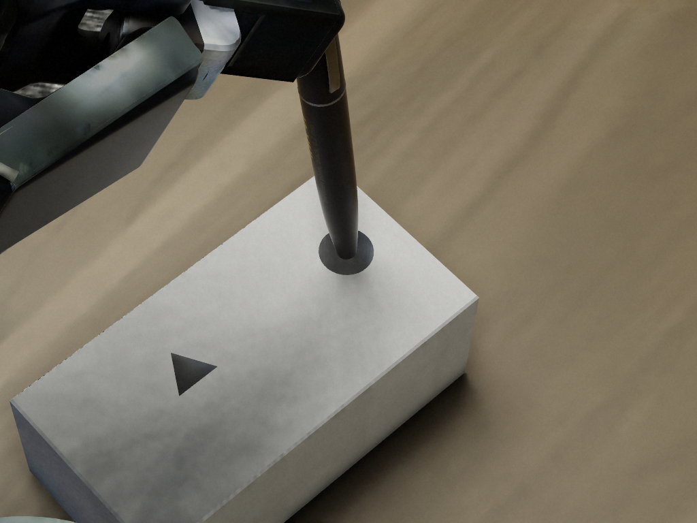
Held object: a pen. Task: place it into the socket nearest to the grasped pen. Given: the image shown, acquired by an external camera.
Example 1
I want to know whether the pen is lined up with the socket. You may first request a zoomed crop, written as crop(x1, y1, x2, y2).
crop(270, 160, 410, 300)
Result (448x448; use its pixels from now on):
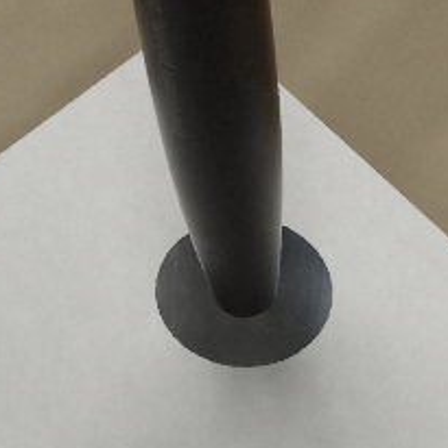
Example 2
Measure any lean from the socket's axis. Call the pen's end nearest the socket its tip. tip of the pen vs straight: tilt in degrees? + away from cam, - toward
+2°
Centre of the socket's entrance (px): (244, 291)
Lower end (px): (245, 289)
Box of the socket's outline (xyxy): [155, 216, 333, 367]
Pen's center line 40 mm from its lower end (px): (205, 24)
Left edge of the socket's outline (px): (155, 286)
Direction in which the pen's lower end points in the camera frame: [0.07, 0.49, 0.87]
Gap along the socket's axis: 0.3 mm
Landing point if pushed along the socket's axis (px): (245, 292)
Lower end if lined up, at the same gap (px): (244, 289)
